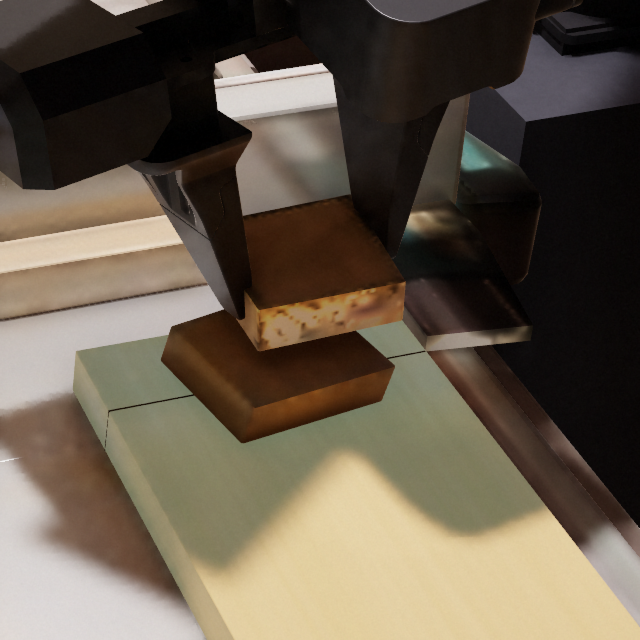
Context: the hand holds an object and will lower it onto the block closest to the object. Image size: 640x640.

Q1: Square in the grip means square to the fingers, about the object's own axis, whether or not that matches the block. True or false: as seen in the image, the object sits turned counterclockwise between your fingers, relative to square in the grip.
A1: False
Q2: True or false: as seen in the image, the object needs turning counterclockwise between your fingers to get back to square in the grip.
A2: True
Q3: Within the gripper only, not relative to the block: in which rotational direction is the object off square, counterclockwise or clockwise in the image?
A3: Clockwise
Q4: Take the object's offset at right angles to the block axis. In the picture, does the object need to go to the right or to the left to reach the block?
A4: It needs to go to the left.
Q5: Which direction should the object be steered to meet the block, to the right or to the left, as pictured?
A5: It should be steered to the left.
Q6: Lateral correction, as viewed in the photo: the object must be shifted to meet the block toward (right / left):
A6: Left
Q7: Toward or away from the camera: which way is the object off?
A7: Away from the camera
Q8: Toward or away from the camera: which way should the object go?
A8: Toward the camera
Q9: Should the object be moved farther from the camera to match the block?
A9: No
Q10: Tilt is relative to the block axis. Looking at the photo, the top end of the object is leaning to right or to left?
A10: left
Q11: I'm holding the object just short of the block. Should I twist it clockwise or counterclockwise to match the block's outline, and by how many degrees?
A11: Counterclockwise, 15.5 degrees.
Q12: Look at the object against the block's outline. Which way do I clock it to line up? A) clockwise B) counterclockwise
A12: B
